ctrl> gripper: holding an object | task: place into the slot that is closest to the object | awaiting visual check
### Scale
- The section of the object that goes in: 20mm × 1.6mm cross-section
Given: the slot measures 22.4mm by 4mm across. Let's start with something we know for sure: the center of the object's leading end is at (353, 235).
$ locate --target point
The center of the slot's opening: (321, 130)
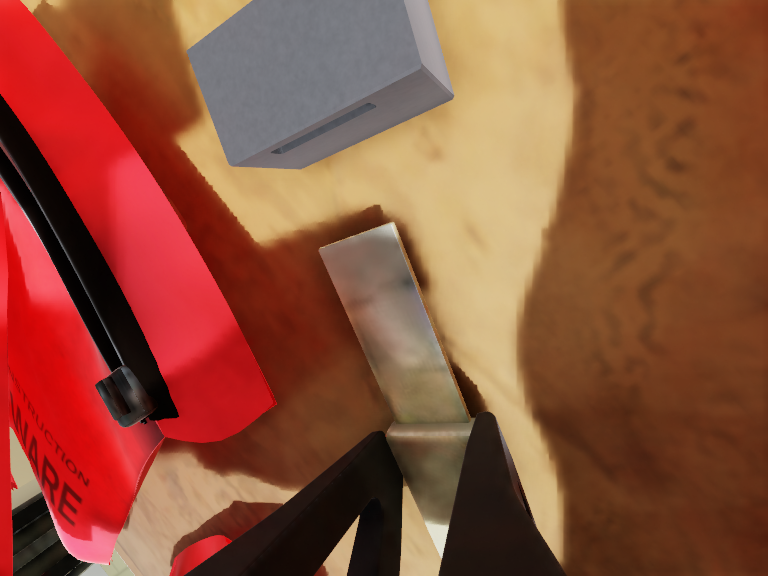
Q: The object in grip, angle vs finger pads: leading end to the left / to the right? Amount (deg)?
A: right, 1 degree
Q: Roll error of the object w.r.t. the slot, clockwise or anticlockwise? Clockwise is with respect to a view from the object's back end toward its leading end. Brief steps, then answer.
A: Across its leading end, its midline runs from (319, 248) to (392, 221)
Matched to the slot, that would run from (316, 249) to (394, 220)
So it's rolled about 6° anticlockwise
=> anticlockwise
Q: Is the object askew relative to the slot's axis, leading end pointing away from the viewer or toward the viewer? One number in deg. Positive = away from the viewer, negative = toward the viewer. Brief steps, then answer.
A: Leading end at (353, 235)
50 mm back along its center line: (434, 428)
If it were straight, that would be at (422, 443)
The difference has a component of 9.7 px away from the viewer
At about 2.34 px/mm, that's 9.7 / 2.34 = 4.1 mm
Its back end leans asin(4.1 / 50) = 5° that way, so its leading end points toward the viewer
=> -5
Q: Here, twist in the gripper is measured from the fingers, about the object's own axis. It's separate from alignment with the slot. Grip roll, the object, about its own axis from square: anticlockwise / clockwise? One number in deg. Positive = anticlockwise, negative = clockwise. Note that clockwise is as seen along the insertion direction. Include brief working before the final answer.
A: Across its leading end, its midline runs from (319, 248) to (392, 221)
Square in the fingers, that would run from (314, 250) to (395, 219)
So it's rolled about 12° anticlockwise
=> 12
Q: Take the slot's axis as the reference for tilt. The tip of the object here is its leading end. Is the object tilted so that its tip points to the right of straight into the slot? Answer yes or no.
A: no
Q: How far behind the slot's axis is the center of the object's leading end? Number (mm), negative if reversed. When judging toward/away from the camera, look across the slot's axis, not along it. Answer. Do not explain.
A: 7.3
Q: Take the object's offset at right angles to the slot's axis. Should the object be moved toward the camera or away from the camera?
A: toward the camera
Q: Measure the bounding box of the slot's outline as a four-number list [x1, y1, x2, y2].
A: [268, 102, 377, 154]
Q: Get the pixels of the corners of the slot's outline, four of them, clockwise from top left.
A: (268, 152), (368, 102), (377, 106), (281, 154)
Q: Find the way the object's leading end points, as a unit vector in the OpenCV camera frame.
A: [-0.37, -0.90, -0.23]
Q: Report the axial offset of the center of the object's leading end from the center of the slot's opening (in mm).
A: 20.0 mm
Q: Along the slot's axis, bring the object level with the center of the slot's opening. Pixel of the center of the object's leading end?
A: (321, 141)
